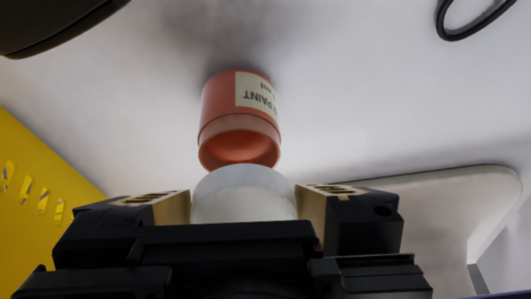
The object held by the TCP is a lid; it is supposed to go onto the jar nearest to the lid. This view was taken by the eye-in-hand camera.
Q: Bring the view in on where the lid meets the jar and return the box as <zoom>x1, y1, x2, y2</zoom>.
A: <zoom>180, 110, 330, 260</zoom>
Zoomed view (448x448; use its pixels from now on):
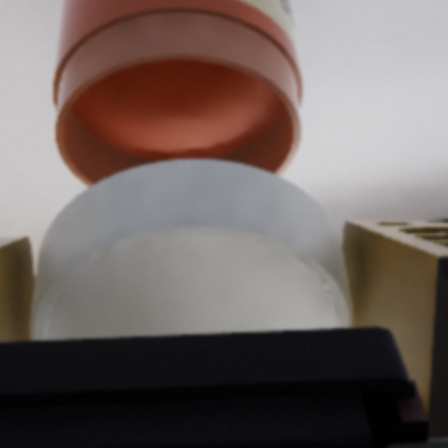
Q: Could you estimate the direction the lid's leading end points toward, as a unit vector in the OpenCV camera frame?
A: [-0.07, -0.63, 0.77]
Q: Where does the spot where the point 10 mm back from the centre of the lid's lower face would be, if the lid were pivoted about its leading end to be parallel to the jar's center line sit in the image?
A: (192, 319)
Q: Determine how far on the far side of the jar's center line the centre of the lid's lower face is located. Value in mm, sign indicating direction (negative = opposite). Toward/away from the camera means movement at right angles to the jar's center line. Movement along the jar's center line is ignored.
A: 0
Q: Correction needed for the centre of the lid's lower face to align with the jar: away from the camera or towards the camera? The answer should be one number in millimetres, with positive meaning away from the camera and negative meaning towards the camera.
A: 0
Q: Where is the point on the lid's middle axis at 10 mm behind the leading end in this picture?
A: (193, 314)
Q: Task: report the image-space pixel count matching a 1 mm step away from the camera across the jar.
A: 3.2
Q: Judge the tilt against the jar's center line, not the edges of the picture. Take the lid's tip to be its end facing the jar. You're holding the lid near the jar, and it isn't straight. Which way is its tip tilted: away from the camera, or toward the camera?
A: away
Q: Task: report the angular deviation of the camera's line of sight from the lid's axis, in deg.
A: 48°
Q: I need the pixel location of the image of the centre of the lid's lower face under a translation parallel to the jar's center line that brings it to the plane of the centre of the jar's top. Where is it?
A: (190, 140)
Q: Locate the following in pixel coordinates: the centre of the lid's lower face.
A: (192, 270)
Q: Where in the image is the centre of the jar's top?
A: (179, 139)
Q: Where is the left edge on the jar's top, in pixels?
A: (55, 141)
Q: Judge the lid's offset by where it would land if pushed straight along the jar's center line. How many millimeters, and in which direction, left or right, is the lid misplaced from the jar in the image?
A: 2 mm, right
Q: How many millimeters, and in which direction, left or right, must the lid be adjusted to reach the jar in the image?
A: 2 mm, left
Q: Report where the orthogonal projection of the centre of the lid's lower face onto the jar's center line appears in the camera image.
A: (180, 269)
